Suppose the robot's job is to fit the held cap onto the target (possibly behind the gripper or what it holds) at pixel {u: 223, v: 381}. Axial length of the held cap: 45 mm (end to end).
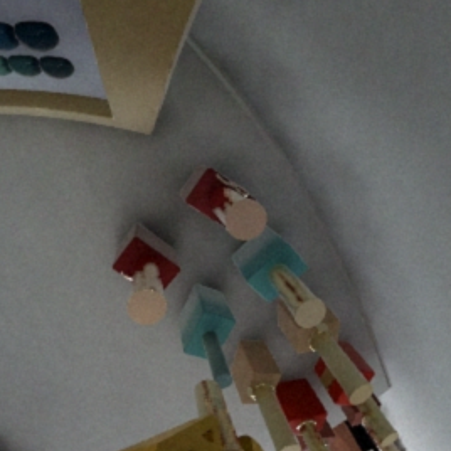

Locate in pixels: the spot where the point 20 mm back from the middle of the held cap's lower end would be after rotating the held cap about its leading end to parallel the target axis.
(215, 423)
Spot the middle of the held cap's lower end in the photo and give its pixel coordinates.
(207, 390)
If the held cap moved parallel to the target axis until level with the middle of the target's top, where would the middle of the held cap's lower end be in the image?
(205, 382)
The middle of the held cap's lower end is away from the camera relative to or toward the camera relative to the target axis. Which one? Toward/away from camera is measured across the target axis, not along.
toward
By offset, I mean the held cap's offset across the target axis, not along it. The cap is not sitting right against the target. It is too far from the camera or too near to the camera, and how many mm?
Too near to the camera, by 2.6 mm.
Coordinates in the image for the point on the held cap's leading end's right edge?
(220, 386)
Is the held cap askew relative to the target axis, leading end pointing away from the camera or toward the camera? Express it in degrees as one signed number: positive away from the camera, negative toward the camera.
8
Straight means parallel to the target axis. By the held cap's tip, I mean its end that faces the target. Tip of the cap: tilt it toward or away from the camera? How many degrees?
Toward, 8°
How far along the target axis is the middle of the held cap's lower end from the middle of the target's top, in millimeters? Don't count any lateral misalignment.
5.6 mm
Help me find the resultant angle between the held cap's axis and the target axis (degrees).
8°
